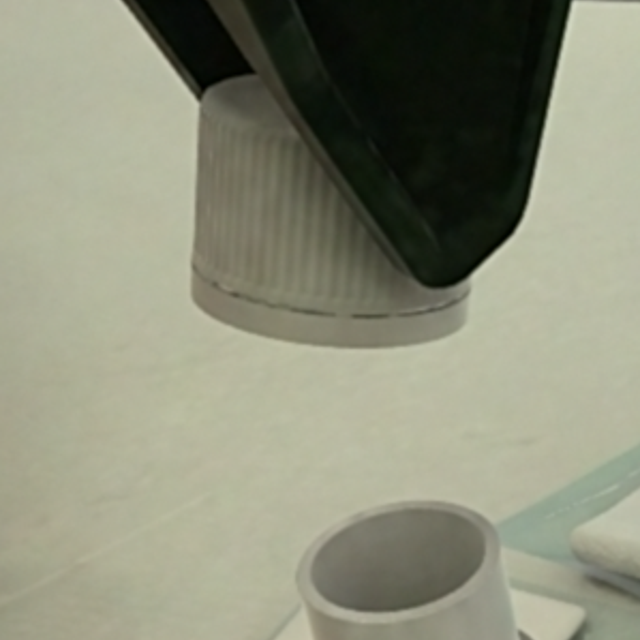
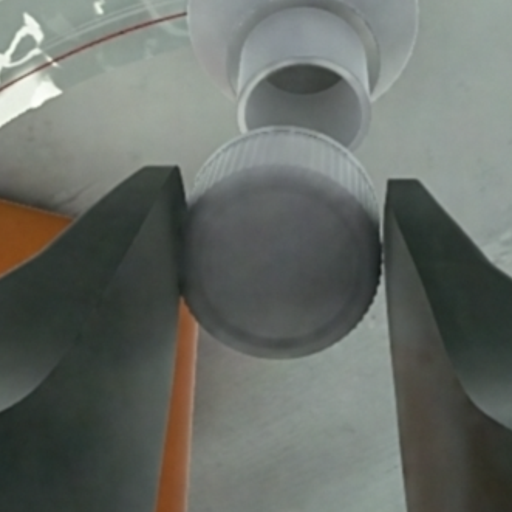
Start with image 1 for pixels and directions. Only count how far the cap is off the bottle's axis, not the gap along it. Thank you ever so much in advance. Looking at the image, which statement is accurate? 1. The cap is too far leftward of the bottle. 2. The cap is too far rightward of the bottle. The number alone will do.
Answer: 1
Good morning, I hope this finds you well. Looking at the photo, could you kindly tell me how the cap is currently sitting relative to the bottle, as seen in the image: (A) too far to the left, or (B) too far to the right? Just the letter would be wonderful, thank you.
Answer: A
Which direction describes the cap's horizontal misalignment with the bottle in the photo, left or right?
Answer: Left
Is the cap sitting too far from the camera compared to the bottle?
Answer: Yes
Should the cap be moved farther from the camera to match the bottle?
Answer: No
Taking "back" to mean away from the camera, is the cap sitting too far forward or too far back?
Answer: too far back
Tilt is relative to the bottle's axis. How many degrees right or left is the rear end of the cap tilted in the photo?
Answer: 16° right.
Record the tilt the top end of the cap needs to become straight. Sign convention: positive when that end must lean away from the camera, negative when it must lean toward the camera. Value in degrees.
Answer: -8°
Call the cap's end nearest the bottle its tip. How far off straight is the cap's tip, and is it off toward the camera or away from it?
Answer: 8°, toward the camera
